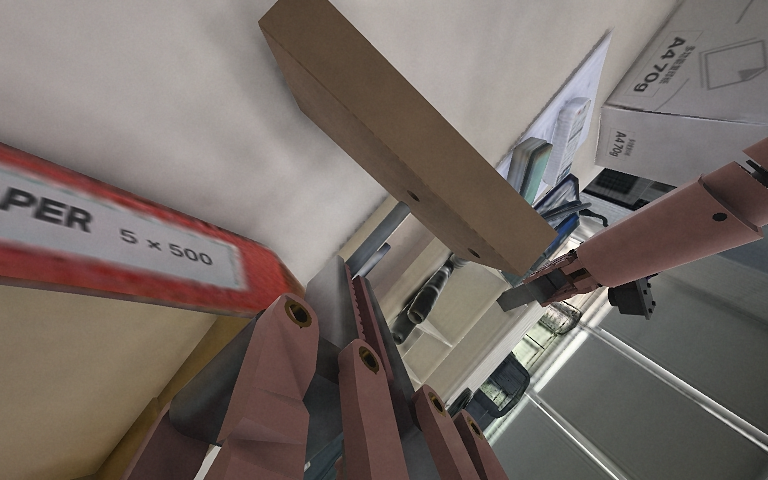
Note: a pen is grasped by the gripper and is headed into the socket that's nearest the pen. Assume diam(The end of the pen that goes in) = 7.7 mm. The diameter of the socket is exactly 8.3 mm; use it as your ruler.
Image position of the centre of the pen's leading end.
(405, 205)

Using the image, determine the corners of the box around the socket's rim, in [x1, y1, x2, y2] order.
[407, 190, 419, 201]

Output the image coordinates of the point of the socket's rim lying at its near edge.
(414, 194)

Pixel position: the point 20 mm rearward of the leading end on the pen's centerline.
(379, 235)

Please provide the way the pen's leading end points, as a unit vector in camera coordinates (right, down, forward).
[0.66, -0.75, 0.11]

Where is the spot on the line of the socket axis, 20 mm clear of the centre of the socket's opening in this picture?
(386, 225)

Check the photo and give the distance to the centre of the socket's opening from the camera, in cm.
12.8 cm

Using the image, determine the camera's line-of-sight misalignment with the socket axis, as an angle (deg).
76

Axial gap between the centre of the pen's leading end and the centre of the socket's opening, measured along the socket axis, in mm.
6 mm

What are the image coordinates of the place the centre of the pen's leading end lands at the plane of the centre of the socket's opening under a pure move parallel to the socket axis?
(414, 196)

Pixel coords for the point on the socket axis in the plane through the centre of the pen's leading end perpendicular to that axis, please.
(405, 205)

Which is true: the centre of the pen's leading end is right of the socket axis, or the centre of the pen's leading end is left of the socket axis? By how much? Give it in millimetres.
0 mm

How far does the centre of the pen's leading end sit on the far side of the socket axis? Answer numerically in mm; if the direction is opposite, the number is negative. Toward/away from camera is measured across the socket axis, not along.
0
